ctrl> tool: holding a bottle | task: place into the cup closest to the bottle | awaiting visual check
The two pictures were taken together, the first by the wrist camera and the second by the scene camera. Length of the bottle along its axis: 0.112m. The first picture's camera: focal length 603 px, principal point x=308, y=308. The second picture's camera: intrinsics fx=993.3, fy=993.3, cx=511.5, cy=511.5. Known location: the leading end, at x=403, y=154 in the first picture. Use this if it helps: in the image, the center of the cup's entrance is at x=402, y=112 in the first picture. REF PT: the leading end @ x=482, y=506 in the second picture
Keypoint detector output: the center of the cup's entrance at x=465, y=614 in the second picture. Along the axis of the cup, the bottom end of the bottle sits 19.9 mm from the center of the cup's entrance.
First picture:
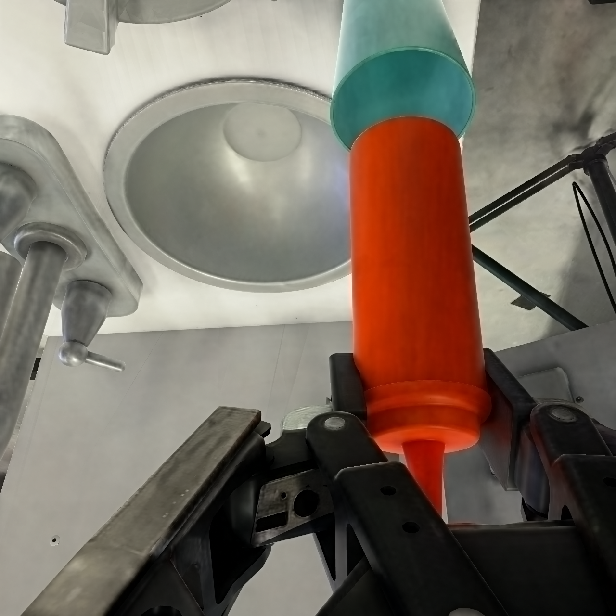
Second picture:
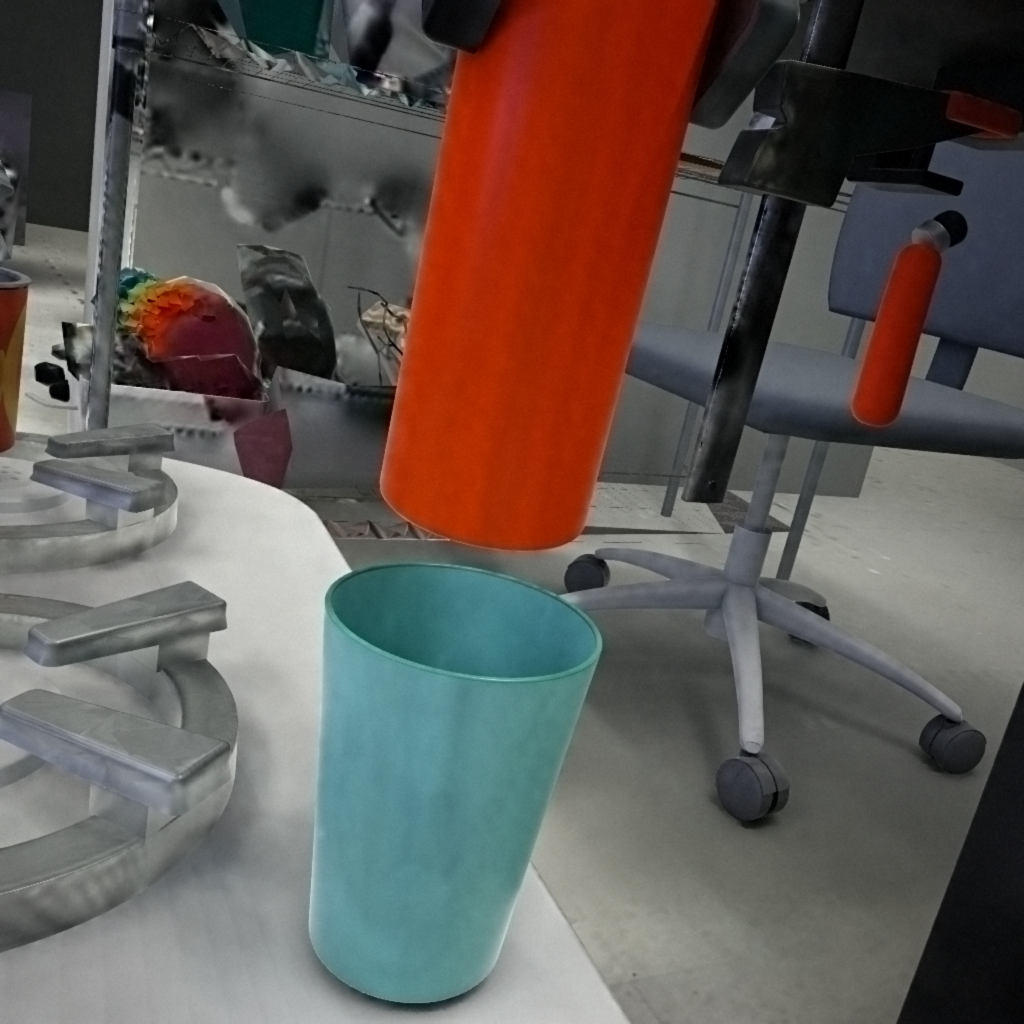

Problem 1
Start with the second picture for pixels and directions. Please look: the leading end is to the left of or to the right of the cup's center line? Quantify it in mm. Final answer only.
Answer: left, 0.7 mm
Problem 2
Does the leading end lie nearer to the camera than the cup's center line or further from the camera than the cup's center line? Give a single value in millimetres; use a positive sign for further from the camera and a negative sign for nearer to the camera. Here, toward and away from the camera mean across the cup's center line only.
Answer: -0.4
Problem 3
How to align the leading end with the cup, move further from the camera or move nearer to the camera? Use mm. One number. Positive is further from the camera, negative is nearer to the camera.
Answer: 0.4
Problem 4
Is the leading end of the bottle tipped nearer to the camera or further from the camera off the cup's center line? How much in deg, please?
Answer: further, 6.3°
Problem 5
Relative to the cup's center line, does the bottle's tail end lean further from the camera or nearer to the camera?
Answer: nearer
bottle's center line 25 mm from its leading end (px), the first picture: x=408, y=218
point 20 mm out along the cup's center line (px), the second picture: x=486, y=505
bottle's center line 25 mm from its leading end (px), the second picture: x=513, y=363
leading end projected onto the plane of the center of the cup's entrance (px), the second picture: x=461, y=614
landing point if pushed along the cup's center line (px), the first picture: x=399, y=113
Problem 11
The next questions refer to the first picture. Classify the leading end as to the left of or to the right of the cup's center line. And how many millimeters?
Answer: left, 0.8 mm
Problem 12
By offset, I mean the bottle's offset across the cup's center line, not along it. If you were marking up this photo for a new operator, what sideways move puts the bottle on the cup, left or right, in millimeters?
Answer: Right, 0.8 mm
